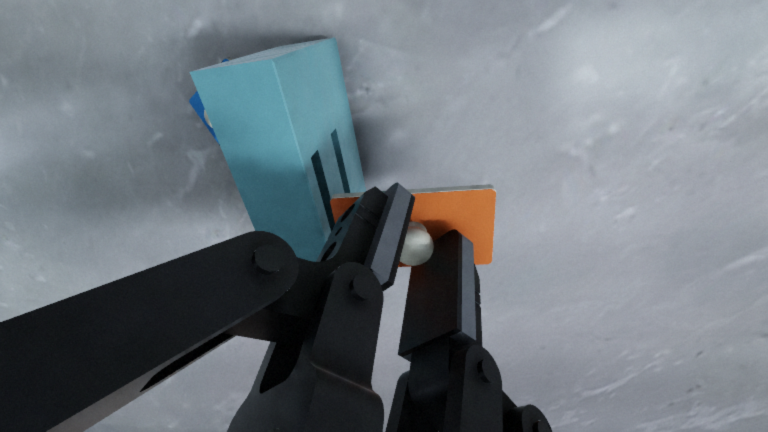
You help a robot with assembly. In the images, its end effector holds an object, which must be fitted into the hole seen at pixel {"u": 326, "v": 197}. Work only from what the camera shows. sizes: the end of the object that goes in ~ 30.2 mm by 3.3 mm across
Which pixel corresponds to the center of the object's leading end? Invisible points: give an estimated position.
(338, 233)

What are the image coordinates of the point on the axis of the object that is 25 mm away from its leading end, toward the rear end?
(408, 230)

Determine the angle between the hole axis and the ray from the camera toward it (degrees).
68.6

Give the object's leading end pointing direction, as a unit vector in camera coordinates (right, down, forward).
[-0.99, 0.05, 0.14]

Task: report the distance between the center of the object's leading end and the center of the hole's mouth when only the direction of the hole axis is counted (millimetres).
5

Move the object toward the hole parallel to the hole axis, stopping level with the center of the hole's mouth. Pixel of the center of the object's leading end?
(324, 233)

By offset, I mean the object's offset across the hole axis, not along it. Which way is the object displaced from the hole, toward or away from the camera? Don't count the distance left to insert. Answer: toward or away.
toward

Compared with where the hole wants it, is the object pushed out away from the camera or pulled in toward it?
Pulled in

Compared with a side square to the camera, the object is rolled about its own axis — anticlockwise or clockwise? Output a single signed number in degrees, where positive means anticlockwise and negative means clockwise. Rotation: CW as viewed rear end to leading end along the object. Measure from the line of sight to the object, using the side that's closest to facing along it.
+34.5

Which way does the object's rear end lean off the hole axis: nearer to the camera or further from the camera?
further

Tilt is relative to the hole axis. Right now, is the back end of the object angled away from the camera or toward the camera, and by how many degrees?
Away from the camera, 3.7 degrees

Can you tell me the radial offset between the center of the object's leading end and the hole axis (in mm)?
14
